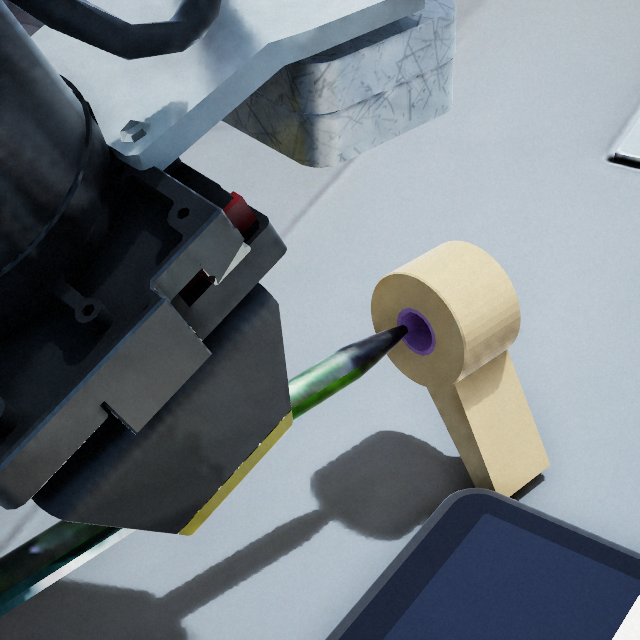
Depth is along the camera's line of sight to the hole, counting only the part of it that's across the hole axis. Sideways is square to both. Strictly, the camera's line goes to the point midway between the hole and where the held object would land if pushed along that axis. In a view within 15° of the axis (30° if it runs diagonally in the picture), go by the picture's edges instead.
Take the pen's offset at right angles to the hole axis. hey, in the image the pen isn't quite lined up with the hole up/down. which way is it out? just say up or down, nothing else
up

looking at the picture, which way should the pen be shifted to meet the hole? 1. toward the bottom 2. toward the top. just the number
1

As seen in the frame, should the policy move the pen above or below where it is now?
Below

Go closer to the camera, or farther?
Closer.

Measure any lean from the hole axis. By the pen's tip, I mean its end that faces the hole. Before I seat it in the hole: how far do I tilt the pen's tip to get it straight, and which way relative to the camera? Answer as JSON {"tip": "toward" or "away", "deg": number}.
{"tip": "away", "deg": 6}
